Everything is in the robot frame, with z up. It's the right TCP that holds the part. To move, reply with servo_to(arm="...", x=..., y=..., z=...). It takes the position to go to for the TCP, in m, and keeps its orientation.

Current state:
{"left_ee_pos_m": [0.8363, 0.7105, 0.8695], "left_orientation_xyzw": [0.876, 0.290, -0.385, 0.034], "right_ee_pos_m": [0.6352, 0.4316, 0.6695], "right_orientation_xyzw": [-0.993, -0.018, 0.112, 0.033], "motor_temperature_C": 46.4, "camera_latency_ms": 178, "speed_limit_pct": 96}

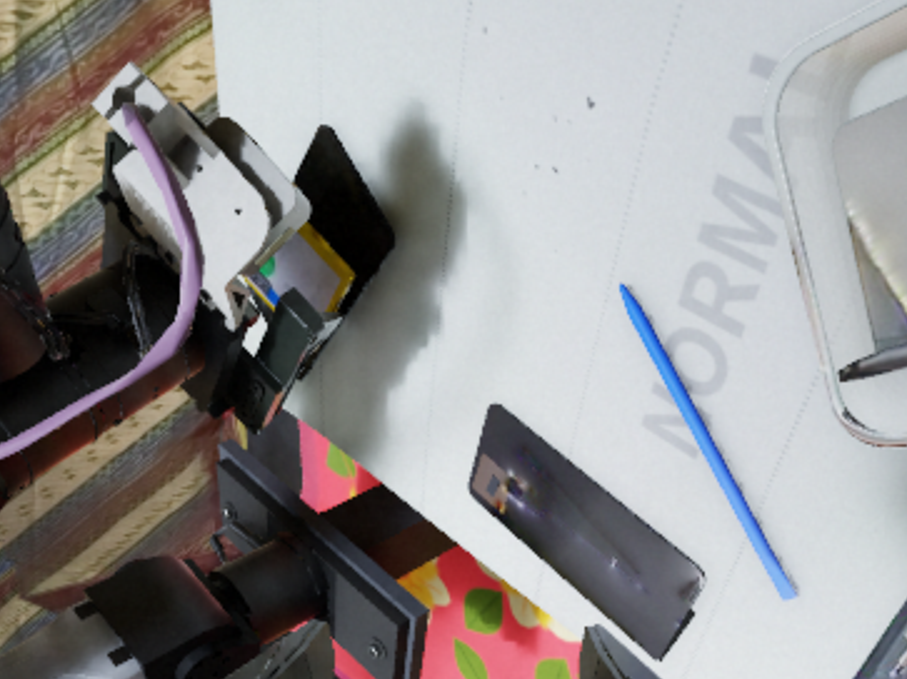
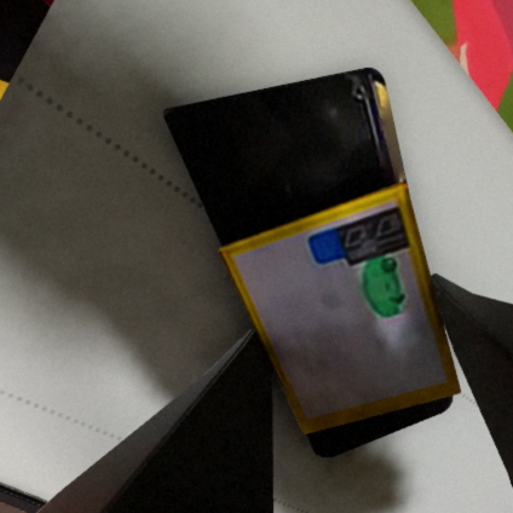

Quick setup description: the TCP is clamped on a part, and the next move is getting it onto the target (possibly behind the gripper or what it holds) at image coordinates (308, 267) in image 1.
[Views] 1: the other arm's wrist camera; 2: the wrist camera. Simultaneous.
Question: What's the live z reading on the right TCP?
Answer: 0.6695
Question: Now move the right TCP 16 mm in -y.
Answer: servo_to(arm="right", x=0.6352, y=0.4156, z=0.6695)
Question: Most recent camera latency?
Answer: 178 ms
